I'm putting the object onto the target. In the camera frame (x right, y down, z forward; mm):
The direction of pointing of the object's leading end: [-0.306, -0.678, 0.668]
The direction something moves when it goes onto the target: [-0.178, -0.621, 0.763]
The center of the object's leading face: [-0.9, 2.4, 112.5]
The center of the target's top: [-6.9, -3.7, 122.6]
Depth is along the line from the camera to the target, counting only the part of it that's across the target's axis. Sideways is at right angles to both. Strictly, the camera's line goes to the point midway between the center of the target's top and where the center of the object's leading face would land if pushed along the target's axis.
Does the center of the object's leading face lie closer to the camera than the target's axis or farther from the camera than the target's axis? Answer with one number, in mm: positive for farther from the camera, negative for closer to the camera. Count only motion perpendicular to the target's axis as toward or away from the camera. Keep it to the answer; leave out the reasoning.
-1

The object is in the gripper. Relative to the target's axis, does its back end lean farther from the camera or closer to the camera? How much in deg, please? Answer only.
7 degrees farther

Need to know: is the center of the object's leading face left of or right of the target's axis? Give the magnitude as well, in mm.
4 mm right

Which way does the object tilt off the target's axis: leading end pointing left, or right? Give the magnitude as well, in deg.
7 degrees left
